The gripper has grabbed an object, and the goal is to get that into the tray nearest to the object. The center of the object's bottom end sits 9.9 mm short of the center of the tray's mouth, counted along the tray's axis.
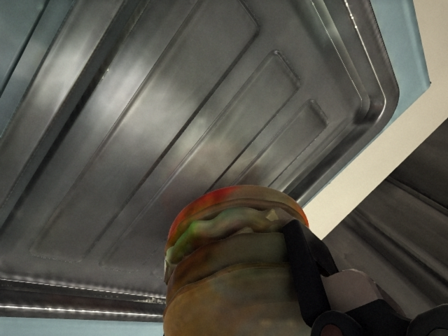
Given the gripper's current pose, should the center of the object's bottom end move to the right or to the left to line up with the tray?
left
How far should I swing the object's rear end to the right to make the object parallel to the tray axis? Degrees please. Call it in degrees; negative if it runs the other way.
12.6
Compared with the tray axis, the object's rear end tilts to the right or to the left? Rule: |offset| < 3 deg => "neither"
left
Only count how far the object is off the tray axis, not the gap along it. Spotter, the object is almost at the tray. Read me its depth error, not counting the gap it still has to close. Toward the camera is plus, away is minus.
-32 mm
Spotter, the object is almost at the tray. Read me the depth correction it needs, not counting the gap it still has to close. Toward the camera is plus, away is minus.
+32 mm
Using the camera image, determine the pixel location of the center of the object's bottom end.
(237, 232)
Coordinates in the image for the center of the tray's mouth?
(195, 193)
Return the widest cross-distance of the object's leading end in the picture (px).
129
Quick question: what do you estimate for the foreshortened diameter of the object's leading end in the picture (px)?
83
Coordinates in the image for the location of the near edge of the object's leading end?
(220, 186)
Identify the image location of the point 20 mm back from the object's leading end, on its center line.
(243, 265)
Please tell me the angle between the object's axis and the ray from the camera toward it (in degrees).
53.5
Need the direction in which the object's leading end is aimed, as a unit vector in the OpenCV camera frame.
[-0.11, -0.57, 0.81]
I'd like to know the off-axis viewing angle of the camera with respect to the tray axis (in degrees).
40.0
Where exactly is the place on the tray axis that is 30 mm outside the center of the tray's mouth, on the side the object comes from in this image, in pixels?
(211, 238)
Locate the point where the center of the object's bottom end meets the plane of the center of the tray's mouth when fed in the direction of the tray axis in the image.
(231, 220)
